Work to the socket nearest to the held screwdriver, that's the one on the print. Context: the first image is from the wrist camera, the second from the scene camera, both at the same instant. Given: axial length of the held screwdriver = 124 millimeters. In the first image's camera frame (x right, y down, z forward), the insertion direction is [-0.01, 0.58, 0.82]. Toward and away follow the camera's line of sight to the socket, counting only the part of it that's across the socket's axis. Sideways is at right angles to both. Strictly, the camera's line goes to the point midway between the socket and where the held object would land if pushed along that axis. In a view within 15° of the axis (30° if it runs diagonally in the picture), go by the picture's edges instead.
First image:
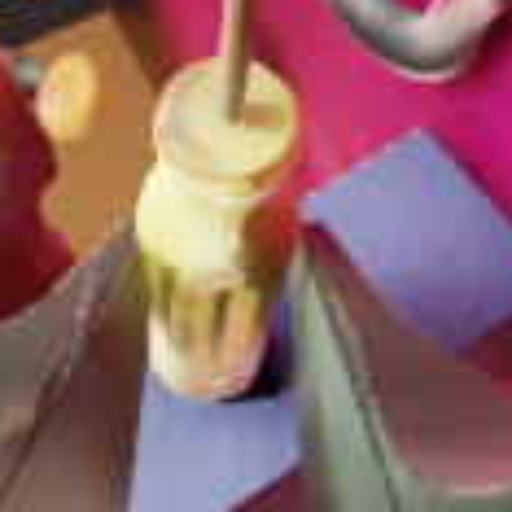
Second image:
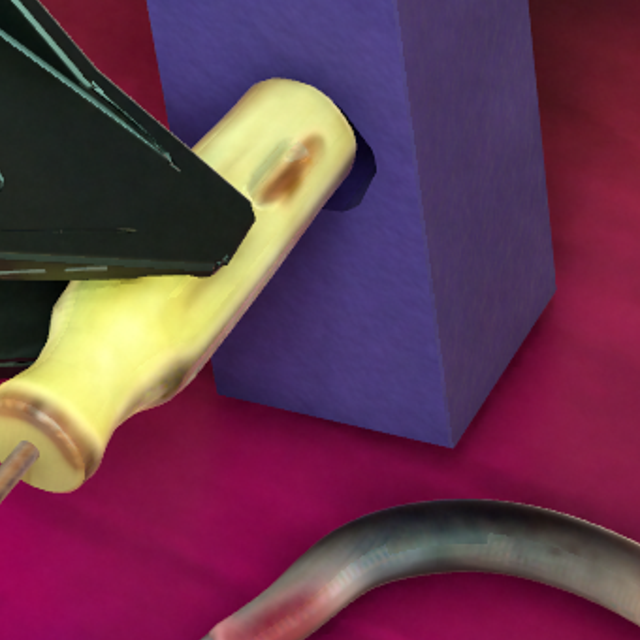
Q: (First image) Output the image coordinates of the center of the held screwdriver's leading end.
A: x=206, y=351
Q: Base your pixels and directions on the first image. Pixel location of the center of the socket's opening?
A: x=242, y=343
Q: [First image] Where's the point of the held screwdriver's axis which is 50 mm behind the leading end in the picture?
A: x=221, y=193
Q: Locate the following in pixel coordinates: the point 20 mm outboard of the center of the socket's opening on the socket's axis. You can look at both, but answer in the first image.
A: x=238, y=285
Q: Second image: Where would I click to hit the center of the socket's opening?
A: x=306, y=150
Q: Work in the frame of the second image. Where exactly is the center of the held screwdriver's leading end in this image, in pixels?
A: x=305, y=124
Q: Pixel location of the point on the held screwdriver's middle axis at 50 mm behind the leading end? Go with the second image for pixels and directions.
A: x=103, y=362
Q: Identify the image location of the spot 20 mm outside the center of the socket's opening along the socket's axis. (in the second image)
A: x=239, y=237
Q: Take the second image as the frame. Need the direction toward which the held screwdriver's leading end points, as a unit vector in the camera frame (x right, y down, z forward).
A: [0.48, -0.62, 0.62]
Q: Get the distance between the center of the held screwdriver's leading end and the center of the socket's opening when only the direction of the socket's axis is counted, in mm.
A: 1.7 mm
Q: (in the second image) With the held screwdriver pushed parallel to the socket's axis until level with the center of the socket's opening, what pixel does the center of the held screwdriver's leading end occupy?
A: x=310, y=117
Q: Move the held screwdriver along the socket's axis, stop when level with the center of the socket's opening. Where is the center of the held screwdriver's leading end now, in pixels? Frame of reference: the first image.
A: x=207, y=356
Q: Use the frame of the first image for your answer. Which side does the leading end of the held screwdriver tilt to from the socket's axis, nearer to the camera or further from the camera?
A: Further
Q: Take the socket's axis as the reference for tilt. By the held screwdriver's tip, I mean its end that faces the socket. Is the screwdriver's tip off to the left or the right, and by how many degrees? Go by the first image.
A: The left, 5°
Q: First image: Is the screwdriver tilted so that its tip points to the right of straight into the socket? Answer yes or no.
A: no
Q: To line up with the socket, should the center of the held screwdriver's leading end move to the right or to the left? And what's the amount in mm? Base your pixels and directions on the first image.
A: Right, 5.6 mm
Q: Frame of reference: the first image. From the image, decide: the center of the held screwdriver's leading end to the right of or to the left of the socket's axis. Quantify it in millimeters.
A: Left, 5.6 mm
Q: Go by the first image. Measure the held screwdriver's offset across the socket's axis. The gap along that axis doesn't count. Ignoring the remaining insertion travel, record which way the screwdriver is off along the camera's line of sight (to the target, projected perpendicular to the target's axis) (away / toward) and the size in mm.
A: Toward, 1.6 mm
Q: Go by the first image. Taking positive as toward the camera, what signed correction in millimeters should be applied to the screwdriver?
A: -1.6 mm
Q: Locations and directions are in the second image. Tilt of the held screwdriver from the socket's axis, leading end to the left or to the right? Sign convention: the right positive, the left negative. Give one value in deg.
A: +2
